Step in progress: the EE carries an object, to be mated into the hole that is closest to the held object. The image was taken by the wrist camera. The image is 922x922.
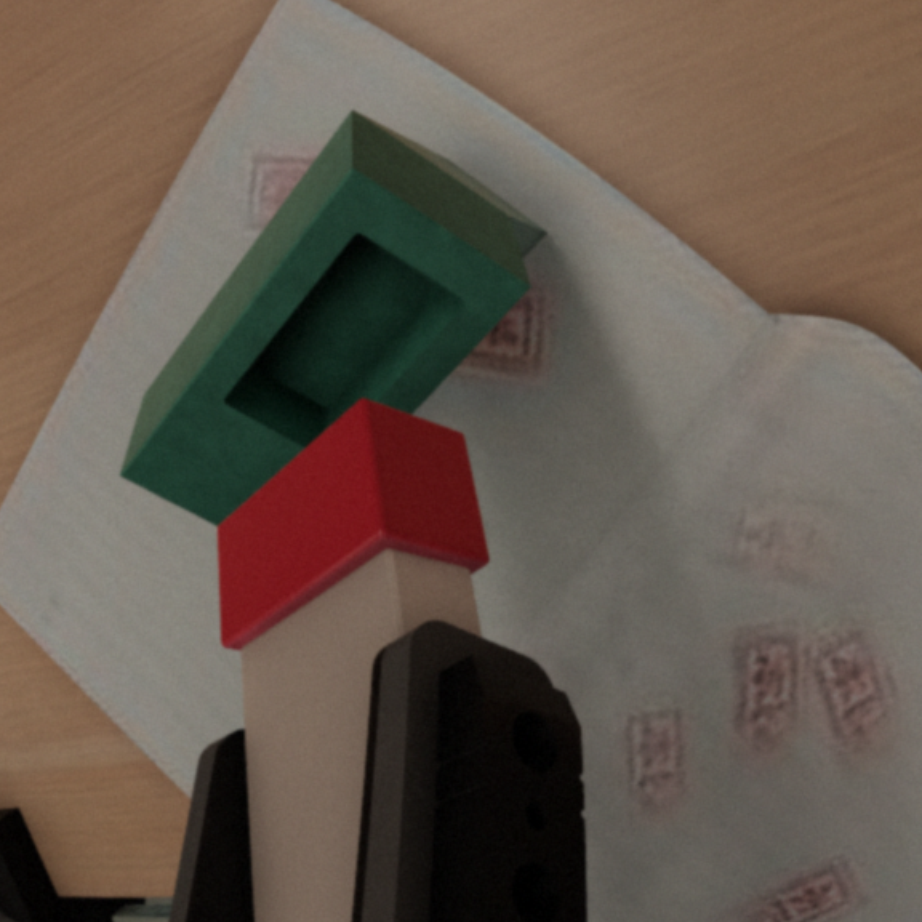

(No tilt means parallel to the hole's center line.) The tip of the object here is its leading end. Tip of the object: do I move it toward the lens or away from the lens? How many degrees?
Away from the lens, 16°

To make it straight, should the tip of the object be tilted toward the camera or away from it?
The tip should be tilted 16° away from the camera.

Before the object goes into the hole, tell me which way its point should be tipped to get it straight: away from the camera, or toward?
Away

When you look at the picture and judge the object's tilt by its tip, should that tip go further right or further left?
The tip should go further right.

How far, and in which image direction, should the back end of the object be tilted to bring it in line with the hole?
7° to the left
